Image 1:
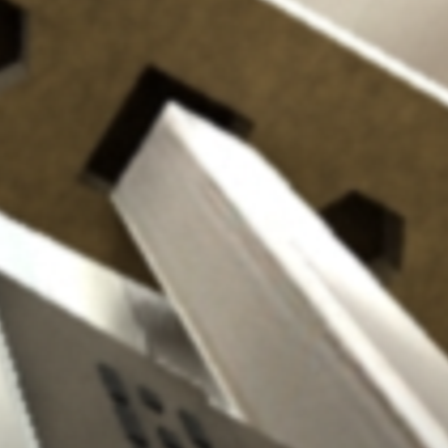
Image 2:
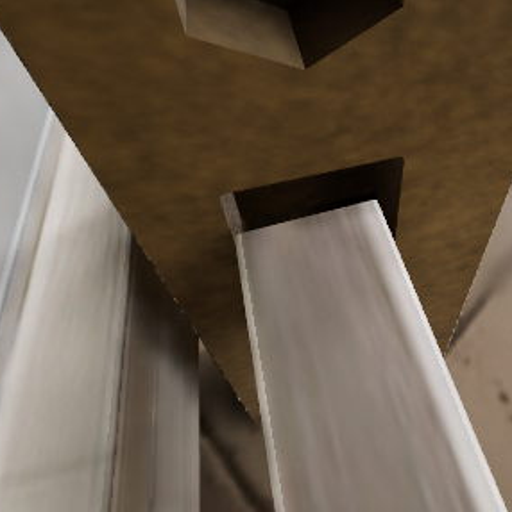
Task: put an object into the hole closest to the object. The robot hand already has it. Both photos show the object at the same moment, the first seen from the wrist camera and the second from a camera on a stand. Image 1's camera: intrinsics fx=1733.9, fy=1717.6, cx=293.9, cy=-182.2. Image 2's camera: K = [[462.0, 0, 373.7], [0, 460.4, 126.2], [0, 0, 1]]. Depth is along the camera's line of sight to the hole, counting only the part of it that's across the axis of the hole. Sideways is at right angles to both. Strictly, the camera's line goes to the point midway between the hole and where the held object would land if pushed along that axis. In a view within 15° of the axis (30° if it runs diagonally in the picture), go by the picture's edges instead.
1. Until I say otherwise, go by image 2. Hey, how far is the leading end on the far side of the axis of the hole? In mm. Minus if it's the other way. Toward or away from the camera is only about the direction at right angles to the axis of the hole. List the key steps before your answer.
Image 2: leading end at [312, 252], hole at [320, 224]
Image 1: leading end at [184, 174], hole at [167, 151]
Let g be the gap along the axis, d the offset away from image 2's camera, and s the offset to the right in image 2
s ≈ -2.5 mm
In image 2 it looks 4.3 mm out along the axis: 0.84 g + 0.54 d + 0.01 s = 4.3
In image 1 it looks 6.0 mm out along the axis: 0.36 g + 0.79 d - 0.5 s = 6.0
Solving: g = 1.8 mm, d = 5.2 mm
Answer: 5.2
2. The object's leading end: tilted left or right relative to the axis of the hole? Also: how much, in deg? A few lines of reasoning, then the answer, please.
Leading end at [312, 252]
20 mm back along its center line: [343, 366]
If it were straight, that would be at [339, 368]
The difference has a component of 4.9 px right
At about 6.83 px/mm, that's 4.9 / 6.83 = 0.7 mm
Its tail end leans asin(0.7 / 20) = 2° that way, so its leading end points left
Answer: 2° left
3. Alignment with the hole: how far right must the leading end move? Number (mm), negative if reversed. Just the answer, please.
2.5
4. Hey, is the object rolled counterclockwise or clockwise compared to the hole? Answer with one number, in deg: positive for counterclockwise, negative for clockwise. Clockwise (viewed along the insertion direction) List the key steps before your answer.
Across its leading end, its midline runs from [244, 270] to [375, 235]
Matched to the hole, that would run from [245, 271] to [375, 234]
So it's rolled about 1° clockwise
Answer: -1
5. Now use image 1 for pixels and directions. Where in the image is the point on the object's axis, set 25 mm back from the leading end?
[211, 210]
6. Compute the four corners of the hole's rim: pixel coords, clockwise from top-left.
[147, 62], [257, 123], [186, 238], [74, 180]
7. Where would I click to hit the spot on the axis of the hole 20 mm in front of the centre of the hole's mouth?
[185, 182]
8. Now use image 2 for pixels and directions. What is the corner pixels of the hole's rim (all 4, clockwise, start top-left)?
[217, 195], [404, 155], [394, 245], [249, 282]
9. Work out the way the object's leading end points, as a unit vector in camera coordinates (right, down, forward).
[-0.32, -0.68, 0.66]
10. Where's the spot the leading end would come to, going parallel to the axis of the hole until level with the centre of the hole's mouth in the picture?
[310, 243]
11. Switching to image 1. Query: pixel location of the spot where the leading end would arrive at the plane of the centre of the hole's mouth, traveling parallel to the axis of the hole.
[182, 171]
